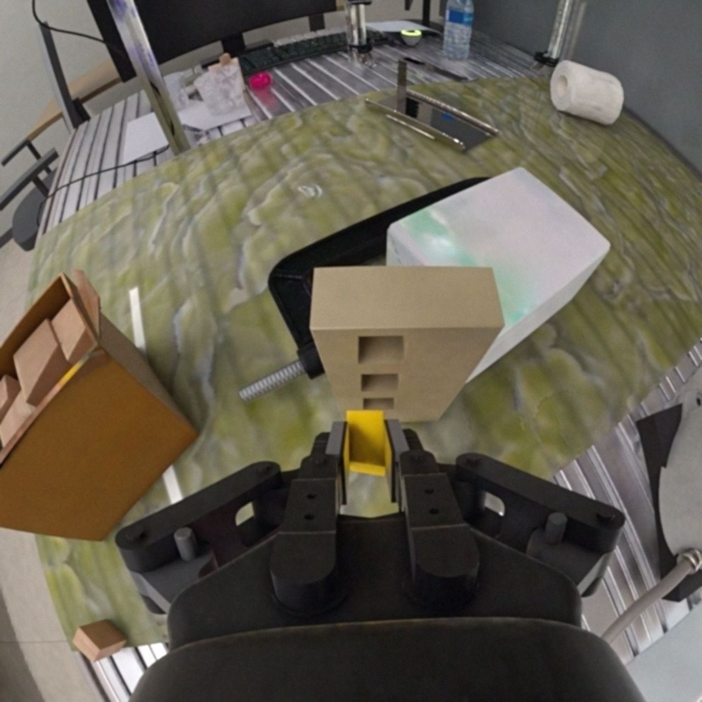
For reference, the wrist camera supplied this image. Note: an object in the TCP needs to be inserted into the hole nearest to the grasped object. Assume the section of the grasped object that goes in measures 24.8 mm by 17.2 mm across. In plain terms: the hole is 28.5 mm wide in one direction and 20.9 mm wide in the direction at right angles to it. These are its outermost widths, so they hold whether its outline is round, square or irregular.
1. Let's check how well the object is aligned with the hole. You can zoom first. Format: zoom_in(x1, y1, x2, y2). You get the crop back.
zoom_in(280, 360, 460, 540)
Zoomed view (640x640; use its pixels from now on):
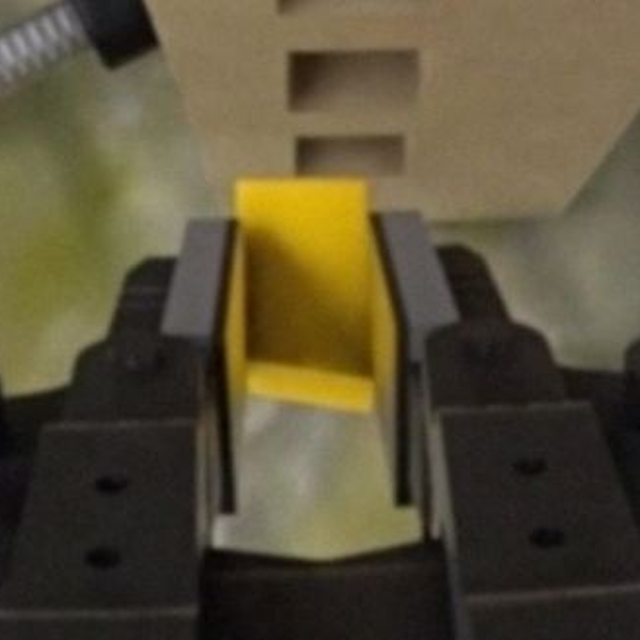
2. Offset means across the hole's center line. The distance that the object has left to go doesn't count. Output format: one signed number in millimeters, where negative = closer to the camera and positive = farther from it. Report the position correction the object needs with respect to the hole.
5.6
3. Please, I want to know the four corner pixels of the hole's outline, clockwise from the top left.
(280, 50), (433, 48), (420, 111), (287, 113)
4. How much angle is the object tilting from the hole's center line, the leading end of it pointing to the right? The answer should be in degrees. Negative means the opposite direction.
0
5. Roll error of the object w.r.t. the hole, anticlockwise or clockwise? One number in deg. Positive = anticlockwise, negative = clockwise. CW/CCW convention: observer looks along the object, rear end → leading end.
0
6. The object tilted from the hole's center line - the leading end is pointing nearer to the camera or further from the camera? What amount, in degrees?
further, 5°
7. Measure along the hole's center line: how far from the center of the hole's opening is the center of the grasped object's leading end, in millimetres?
20.2 mm
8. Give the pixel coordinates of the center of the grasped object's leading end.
(303, 208)
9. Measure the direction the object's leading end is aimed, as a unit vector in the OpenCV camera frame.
[0.02, -0.87, 0.49]
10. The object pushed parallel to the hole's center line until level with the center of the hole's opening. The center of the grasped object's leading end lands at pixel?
(303, 71)
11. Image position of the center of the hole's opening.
(355, 83)
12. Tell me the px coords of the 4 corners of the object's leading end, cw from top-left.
(236, 178), (367, 177), (362, 234), (247, 235)
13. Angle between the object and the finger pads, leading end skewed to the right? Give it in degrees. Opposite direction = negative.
2
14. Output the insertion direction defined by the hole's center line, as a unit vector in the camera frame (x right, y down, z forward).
[0.01, -0.91, 0.41]
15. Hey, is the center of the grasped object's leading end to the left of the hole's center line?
yes
